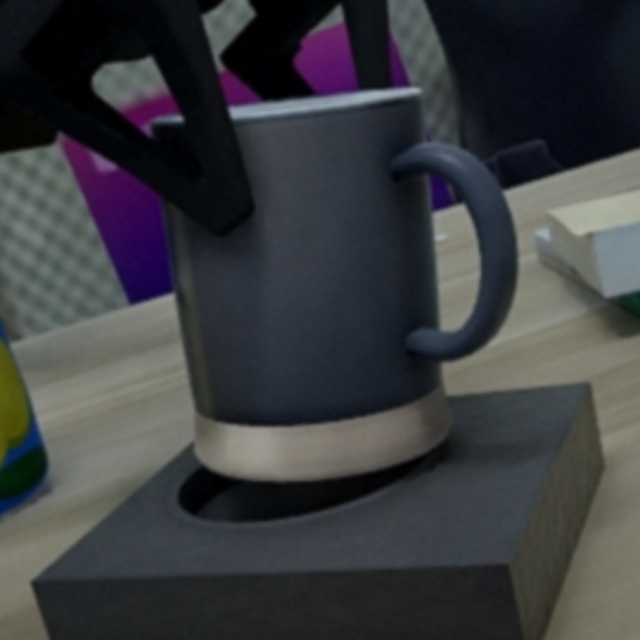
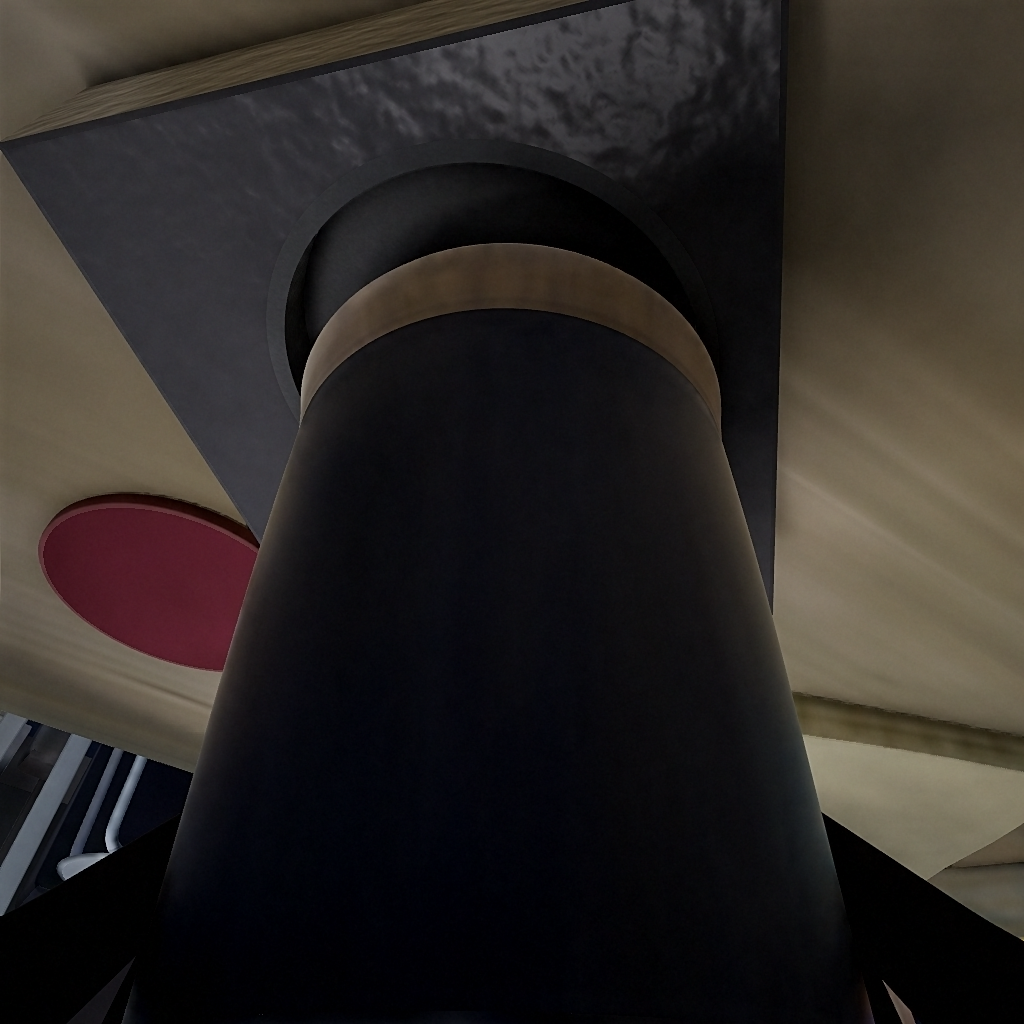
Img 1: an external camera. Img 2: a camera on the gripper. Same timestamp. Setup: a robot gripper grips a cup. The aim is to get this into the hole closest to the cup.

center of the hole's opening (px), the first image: (304, 465)
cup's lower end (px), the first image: (323, 440)
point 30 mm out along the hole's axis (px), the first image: (282, 378)
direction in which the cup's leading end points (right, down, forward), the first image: [0.12, 0.95, 0.27]
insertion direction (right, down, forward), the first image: [0.23, 0.93, 0.29]
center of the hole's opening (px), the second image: (489, 379)
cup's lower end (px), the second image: (511, 426)
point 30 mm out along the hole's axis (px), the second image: (469, 479)
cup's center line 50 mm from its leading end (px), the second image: (506, 643)
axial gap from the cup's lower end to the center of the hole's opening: 6.6 mm
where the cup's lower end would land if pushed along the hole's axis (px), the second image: (514, 406)
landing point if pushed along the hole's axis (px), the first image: (328, 459)
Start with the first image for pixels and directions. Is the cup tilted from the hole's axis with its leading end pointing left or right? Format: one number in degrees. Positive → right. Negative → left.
-6
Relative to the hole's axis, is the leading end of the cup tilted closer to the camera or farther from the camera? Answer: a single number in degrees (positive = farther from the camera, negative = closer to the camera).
-1
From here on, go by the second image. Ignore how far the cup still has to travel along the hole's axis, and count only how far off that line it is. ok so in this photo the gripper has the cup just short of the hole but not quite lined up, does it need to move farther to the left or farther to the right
farther to the left
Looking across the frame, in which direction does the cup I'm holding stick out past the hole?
To the right.
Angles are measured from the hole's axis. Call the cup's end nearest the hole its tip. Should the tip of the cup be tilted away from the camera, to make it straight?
Yes
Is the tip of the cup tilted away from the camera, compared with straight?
No
